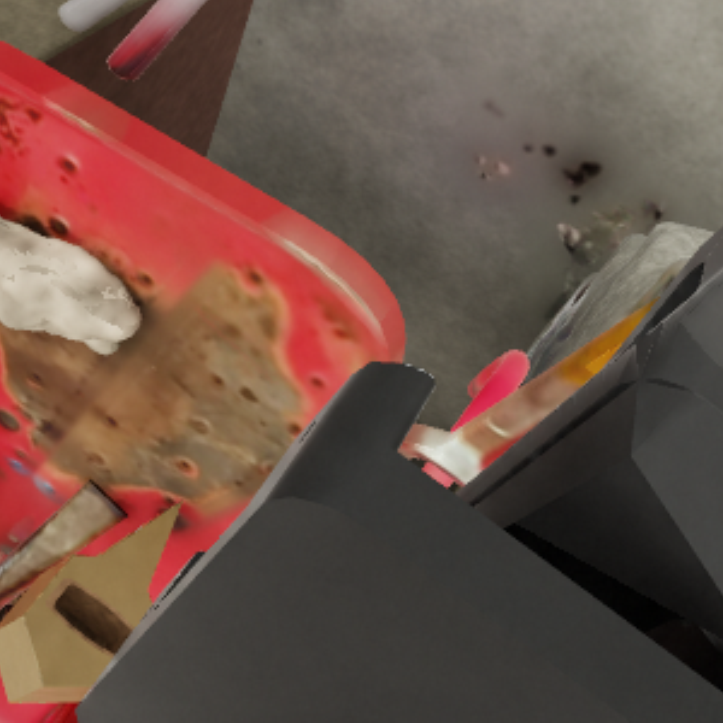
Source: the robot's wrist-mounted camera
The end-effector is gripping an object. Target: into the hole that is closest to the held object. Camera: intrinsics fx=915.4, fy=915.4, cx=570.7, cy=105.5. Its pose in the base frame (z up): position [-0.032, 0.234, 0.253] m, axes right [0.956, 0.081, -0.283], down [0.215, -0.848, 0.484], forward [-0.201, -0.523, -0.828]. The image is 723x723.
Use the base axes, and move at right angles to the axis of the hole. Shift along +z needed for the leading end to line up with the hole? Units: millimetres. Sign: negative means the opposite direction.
-9.4

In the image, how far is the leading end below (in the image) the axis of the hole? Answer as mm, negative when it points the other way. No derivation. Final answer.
8.4

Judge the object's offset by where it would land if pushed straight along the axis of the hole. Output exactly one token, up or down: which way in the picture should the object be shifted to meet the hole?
up

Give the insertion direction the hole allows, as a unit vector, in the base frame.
[-0.65, -0.76, 0.00]

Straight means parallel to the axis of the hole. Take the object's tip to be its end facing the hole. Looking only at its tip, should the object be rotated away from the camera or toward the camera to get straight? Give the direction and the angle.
Toward the camera, 18°

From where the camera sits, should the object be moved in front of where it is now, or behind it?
behind
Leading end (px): x=426, y=478
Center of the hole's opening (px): x=93, y=619
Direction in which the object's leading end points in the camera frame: [-0.45, 0.50, 0.74]

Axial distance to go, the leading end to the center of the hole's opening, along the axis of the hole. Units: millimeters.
Unclear from this far: about 226 to 284 mm. A closer look would settle it.
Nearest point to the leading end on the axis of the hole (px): x=429, y=446
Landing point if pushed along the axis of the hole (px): x=86, y=643
